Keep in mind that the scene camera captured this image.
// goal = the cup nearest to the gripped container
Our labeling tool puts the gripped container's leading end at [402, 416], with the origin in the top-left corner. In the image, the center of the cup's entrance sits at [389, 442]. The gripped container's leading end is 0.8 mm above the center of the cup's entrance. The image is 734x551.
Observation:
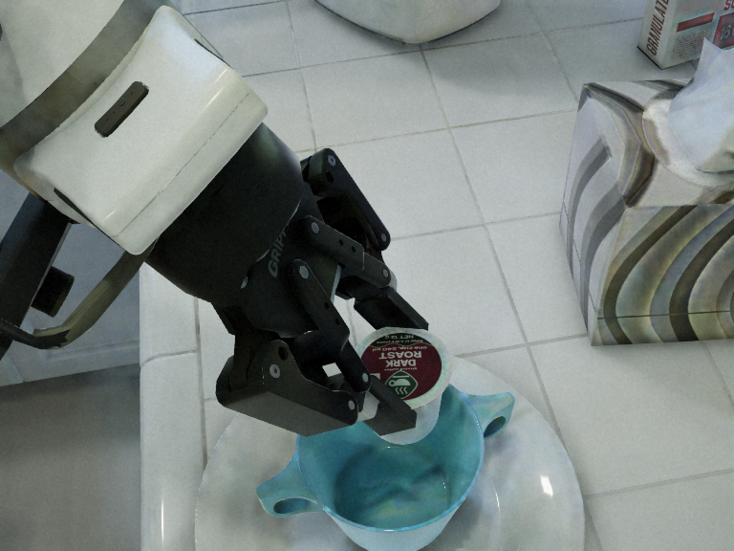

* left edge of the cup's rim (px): [298, 446]
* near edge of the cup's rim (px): [393, 528]
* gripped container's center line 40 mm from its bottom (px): [400, 372]
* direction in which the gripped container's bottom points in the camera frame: [0.06, 0.66, 0.75]
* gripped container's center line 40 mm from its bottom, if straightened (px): [401, 373]
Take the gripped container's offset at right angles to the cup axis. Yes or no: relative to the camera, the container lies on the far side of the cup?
Yes
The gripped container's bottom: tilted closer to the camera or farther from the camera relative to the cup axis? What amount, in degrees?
closer, 1°
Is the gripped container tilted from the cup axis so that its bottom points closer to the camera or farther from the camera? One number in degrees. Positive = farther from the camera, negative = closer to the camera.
-1
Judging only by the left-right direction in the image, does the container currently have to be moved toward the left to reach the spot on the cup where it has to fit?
Yes
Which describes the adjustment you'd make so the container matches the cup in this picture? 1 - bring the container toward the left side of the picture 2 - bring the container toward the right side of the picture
1
